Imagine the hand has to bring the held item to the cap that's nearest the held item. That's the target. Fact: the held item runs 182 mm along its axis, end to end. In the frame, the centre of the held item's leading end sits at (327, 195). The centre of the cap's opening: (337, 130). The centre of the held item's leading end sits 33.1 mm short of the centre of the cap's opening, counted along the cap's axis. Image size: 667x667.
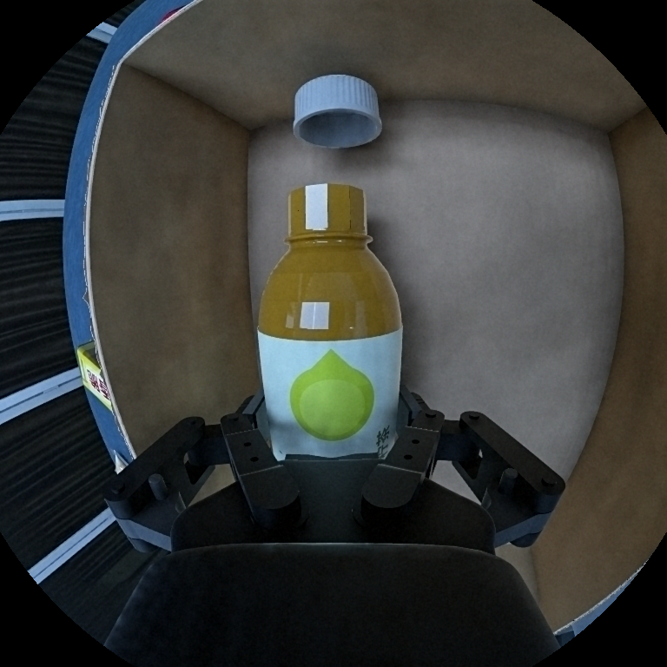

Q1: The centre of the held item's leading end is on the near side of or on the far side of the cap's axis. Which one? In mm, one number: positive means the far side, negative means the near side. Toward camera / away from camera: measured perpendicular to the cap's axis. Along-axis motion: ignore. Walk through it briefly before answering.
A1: Leading end at (327, 195), cap at (337, 130)
Gap along the axis ≈ 33.1 mm
Pushed straight in, it lands at (325, 134)
Its miss has a component of 2.8 px to the far side
Scale that way ≈ 0.94 px/mm
Offset = 2.8 / 0.94 = 3.0 mm
Final answer: +3.0
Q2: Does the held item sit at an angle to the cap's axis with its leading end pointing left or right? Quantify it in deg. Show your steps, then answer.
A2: Leading end at (327, 195)
50 mm back along its center line: (329, 302)
If it were straight, that would be at (330, 302)
The difference has a component of 1.1 px left
At about 2.17 px/mm, that's 1.1 / 2.17 = 0.5 mm
Its tail end leans asin(0.5 / 50) = 1° that way, so its leading end points right
Final answer: 1° right
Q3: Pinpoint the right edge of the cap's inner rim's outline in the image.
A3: (377, 131)
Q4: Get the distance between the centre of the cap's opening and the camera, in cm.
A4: 13.8 cm
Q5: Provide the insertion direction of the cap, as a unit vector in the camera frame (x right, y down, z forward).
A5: [-0.03, -0.97, -0.24]
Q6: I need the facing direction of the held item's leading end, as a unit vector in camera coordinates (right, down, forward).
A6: [-0.02, -0.97, -0.23]
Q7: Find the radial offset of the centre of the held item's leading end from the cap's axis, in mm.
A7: 6.7
